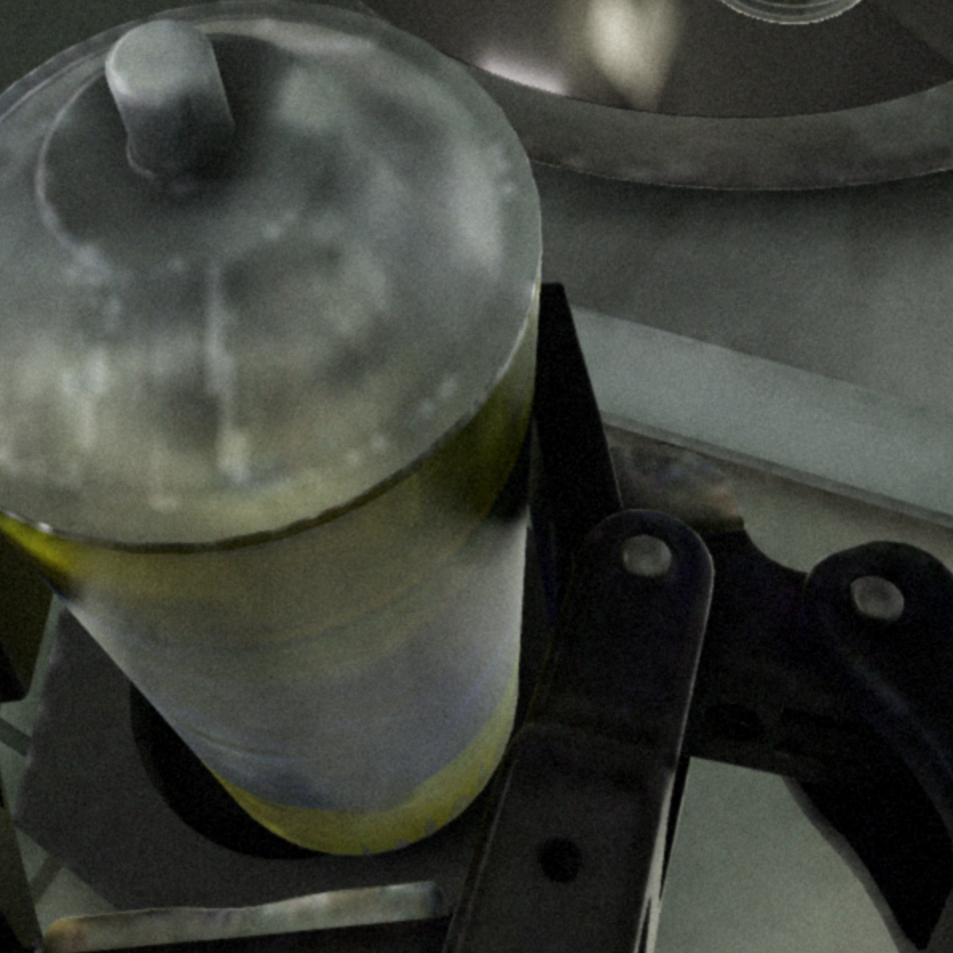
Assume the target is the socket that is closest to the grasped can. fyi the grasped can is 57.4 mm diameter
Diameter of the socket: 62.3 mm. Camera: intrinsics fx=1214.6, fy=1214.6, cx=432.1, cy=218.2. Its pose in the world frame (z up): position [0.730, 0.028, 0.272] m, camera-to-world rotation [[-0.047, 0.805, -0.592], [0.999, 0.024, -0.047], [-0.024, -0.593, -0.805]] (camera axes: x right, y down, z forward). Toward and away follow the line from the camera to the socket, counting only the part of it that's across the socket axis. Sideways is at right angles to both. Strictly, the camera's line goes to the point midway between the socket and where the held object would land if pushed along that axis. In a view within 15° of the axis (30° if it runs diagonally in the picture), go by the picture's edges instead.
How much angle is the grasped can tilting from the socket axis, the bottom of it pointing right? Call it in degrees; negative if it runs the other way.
1
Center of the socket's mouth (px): (298, 672)

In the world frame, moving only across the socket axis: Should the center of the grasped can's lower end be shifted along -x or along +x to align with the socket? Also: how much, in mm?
-x, 1.9 mm
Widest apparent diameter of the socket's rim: 354 px
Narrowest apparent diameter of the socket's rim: 327 px
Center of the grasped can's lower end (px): (360, 680)

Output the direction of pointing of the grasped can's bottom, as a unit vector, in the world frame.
[-0.01, 0.02, -1.00]
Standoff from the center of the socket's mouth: 3.3 mm
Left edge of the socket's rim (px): (133, 736)

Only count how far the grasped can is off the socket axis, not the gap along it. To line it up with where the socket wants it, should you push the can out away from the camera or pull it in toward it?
Push out

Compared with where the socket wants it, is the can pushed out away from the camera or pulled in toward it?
Pulled in
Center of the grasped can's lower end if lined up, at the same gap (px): (296, 667)
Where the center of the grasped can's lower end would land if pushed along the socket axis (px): (361, 686)
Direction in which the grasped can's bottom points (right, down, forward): [0.04, 0.59, 0.81]

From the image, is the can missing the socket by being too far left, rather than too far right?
No

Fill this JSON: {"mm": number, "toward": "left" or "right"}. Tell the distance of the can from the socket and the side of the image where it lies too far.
{"mm": 10.2, "toward": "right"}

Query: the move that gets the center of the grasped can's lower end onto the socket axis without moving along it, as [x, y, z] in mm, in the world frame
[-1.9, -11.9, 0.0]
